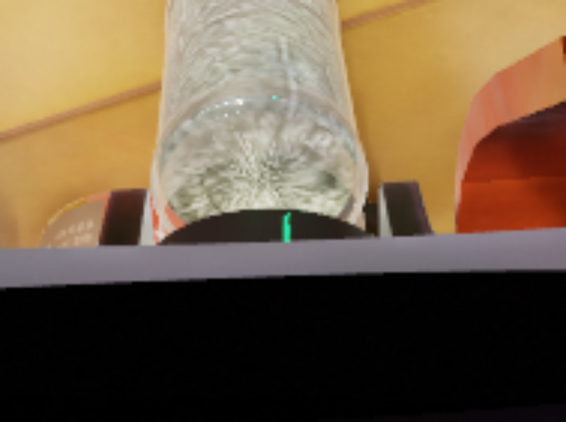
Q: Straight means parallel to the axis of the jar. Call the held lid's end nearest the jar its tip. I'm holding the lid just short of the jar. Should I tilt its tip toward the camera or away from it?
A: Away from the camera.
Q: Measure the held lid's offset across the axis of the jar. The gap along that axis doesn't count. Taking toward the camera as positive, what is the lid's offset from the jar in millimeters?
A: 4.7 mm
